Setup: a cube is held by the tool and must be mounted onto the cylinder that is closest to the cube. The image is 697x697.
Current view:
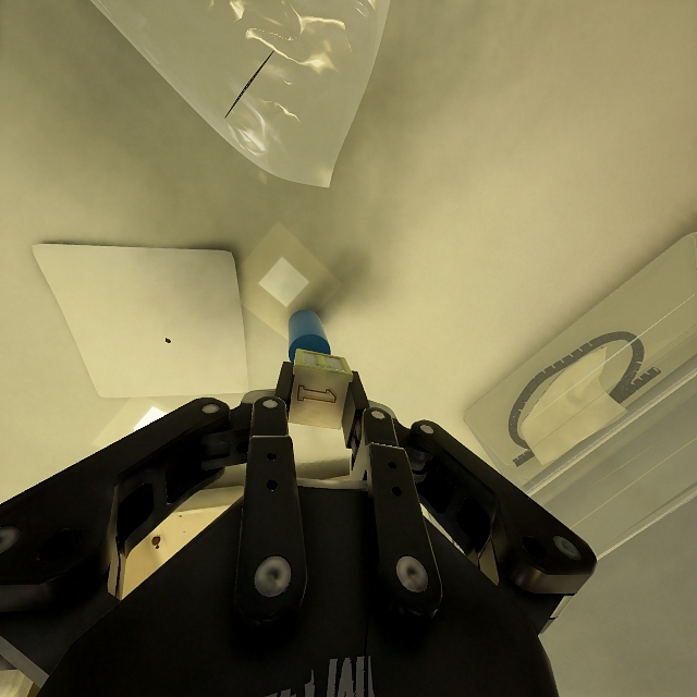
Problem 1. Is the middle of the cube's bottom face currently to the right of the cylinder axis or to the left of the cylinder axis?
Right
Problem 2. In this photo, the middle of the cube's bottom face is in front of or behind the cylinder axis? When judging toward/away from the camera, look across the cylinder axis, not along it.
Behind
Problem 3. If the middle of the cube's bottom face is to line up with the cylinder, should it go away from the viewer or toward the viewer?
Toward
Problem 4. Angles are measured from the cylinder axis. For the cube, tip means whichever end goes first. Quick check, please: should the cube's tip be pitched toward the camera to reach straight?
Yes
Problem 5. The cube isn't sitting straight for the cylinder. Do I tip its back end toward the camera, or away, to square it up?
Away
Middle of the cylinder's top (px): [310, 354]
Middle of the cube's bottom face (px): [316, 377]
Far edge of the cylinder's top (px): [313, 372]
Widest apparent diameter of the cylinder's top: 43 px
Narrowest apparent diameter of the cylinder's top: 37 px
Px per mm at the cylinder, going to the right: 1.5
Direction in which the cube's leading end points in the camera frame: [-0.15, -0.24, 0.96]
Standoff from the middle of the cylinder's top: 27.9 mm
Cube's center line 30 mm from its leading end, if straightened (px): [322, 407]
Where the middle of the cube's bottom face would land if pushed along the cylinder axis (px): [312, 356]
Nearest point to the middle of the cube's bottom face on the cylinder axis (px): [313, 374]
